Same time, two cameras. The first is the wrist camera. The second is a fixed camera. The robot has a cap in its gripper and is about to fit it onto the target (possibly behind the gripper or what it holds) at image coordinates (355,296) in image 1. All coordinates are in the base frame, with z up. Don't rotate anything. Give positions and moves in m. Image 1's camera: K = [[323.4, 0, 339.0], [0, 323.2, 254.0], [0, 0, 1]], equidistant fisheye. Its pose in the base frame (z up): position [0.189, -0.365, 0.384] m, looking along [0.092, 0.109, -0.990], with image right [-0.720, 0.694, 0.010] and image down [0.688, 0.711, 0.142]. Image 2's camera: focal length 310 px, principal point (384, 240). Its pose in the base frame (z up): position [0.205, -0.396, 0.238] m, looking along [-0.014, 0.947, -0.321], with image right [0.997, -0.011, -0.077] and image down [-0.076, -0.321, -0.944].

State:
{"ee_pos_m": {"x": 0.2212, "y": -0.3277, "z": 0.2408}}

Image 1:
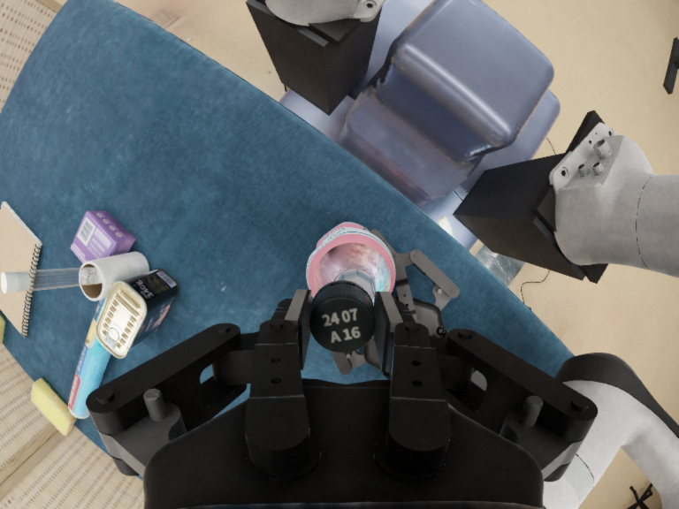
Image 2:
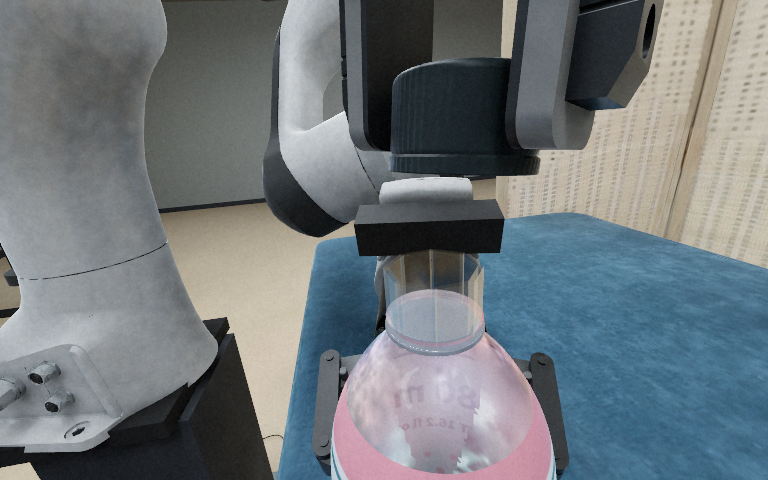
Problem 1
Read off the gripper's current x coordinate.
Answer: 0.2212 m
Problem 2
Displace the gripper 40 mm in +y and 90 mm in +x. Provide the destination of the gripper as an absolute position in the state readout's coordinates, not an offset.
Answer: {"x": 0.3112, "y": -0.2877, "z": 0.2408}
